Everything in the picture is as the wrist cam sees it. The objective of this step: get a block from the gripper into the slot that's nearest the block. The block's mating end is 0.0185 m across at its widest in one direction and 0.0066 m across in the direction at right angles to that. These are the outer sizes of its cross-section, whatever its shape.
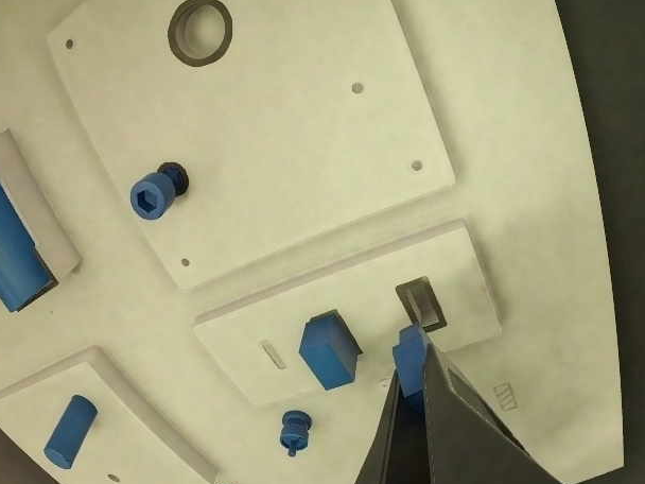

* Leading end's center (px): (424, 348)
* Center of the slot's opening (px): (422, 307)
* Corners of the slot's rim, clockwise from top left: (403, 290), (422, 283), (440, 323), (421, 329)
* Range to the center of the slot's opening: 16.3 cm
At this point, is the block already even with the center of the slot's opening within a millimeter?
No
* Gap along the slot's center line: 28.9 mm
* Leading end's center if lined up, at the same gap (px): (428, 360)
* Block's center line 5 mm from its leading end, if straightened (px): (425, 359)
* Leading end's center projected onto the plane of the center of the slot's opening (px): (418, 294)
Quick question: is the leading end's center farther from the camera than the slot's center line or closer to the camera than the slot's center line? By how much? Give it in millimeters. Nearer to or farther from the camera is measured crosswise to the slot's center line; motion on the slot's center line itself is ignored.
Closer, 5.6 mm
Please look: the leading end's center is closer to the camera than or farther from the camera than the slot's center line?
Closer
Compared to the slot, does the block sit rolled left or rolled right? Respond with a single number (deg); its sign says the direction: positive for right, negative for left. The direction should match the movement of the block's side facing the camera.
-10
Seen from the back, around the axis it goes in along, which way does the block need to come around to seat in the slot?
Clockwise
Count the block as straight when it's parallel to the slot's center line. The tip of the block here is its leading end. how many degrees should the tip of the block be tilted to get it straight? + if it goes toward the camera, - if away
+8°
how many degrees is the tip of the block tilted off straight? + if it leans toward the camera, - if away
-8°
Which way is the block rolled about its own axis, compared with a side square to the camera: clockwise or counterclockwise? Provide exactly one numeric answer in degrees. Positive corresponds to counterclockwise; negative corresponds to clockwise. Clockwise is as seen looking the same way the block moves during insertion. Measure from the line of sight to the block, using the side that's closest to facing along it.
26
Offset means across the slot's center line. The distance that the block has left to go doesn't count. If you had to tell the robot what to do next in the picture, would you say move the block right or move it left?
I'd say move it right.
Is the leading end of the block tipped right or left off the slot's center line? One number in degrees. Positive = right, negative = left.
1
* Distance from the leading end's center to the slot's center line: 5.7 mm
